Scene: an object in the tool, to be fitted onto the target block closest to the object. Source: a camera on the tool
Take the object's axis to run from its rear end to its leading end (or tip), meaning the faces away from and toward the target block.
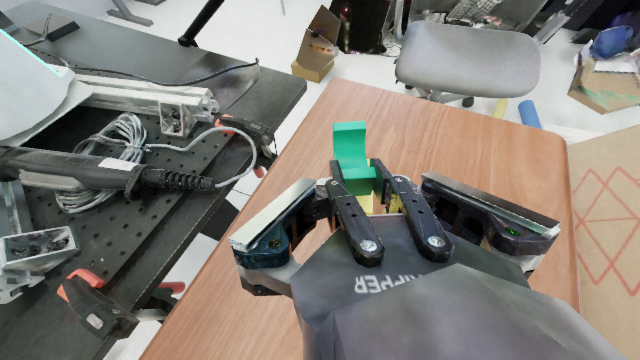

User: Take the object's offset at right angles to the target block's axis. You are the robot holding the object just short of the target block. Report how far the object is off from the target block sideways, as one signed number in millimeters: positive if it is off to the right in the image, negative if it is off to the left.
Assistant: -10.7 mm
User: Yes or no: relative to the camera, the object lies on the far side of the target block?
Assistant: Yes
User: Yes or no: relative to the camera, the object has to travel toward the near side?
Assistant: Yes
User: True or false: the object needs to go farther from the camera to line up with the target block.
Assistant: False
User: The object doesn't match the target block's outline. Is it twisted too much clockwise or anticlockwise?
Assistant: anticlockwise
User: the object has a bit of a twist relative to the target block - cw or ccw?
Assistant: ccw
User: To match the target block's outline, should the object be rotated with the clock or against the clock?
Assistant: with
